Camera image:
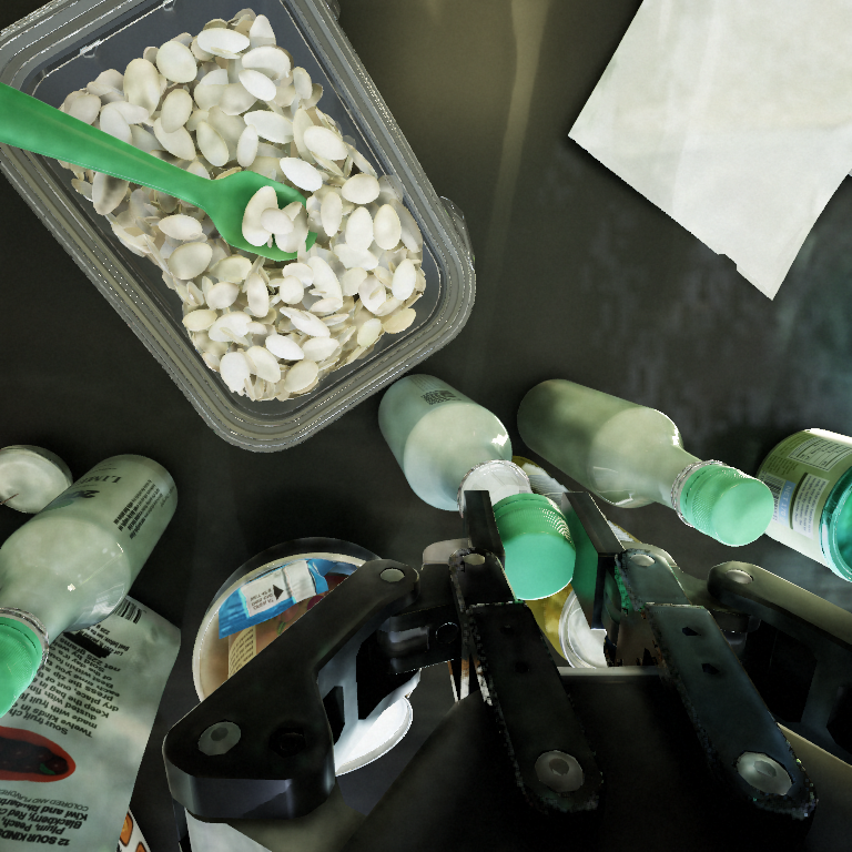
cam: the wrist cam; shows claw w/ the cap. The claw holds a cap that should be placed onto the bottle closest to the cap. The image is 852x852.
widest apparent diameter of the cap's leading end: 83 px
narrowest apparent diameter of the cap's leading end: 66 px
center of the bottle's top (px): [511, 514]
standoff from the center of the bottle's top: 10.5 mm
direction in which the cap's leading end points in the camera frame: [0.00, -0.46, 0.89]
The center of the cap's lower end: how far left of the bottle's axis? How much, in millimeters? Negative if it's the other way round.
0.0
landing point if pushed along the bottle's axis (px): [511, 514]
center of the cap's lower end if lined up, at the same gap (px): [522, 527]
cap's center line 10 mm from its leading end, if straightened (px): [535, 540]
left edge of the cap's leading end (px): [481, 525]
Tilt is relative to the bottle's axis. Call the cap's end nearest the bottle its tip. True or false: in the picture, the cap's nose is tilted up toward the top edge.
True
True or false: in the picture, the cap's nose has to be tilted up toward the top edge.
False
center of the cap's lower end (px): [523, 527]
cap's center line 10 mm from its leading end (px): [528, 548]
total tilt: 18.2°
